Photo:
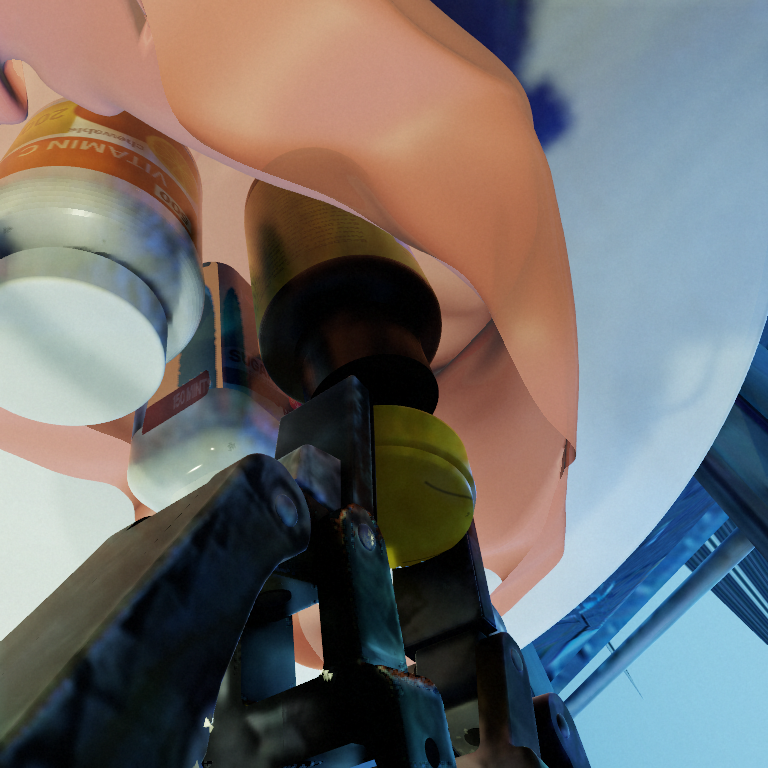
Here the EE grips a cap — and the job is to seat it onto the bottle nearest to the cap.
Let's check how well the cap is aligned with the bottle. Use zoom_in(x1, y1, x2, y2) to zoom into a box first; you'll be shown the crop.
zoom_in(260, 250, 510, 500)
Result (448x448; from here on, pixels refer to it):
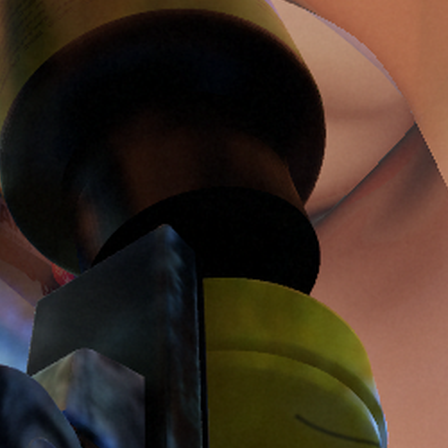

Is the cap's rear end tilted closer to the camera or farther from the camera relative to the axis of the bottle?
closer

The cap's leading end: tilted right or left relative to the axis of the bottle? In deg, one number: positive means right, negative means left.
11

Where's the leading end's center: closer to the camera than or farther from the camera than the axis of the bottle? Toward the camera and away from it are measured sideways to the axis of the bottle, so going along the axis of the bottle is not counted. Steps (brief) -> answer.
Leading end at [221, 392], bottle at [205, 281]
Gap along the axis ≈ 9.1 mm
Pushed straight on, it lands at [207, 343]
Its miss has a component of 59.4 px farther from the camera
Scale that way ≈ 5.02 px/mm
Offset = 59.4 / 5.02 = 11.8 mm
So: farther

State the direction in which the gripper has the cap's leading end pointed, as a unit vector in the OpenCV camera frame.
[-0.03, -0.62, 0.79]

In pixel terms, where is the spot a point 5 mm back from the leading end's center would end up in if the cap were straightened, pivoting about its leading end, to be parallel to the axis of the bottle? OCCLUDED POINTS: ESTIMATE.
[230, 421]

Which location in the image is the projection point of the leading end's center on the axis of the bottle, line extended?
[221, 330]
